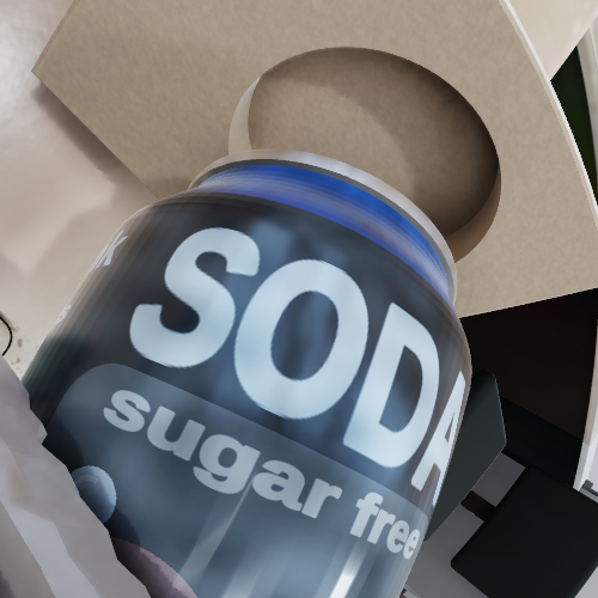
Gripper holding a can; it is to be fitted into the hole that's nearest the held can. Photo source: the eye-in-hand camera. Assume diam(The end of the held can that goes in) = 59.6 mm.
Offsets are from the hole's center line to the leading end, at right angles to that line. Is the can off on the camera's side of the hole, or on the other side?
the other side
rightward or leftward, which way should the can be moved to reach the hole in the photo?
rightward
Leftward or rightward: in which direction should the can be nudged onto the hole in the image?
Rightward
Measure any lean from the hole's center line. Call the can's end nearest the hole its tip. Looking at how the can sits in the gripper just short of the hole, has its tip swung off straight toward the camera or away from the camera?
Its tip has swung 8° toward the camera.
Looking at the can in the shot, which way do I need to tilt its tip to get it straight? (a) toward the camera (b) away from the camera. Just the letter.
b
